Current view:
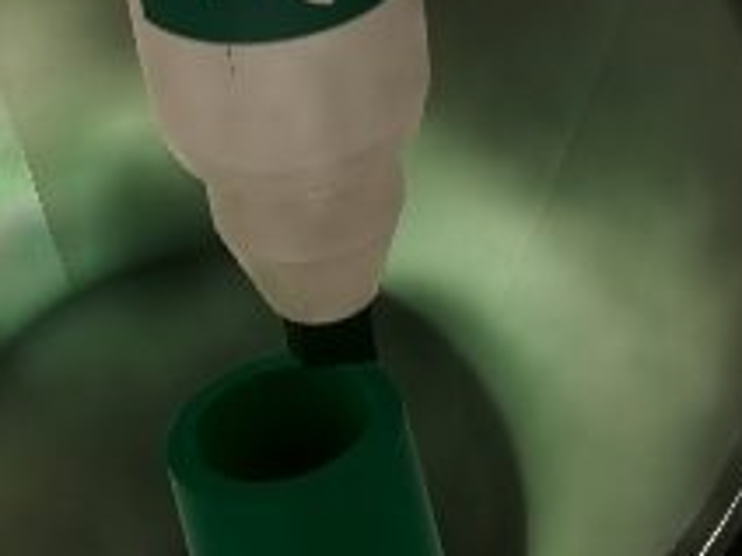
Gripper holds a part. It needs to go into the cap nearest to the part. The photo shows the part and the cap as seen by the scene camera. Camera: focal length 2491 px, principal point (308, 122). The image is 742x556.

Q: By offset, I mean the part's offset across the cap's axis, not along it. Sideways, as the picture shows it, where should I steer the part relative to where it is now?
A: Further left
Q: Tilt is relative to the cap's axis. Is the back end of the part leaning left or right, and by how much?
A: Right, 5°
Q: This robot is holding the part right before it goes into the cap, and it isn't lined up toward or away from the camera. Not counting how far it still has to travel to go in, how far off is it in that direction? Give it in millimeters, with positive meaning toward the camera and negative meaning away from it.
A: +3 mm
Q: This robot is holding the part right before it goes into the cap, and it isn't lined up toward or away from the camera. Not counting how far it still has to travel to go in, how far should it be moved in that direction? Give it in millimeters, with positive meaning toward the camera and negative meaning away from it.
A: -3 mm
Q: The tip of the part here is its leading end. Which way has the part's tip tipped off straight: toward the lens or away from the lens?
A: Away from the lens, by 6°.
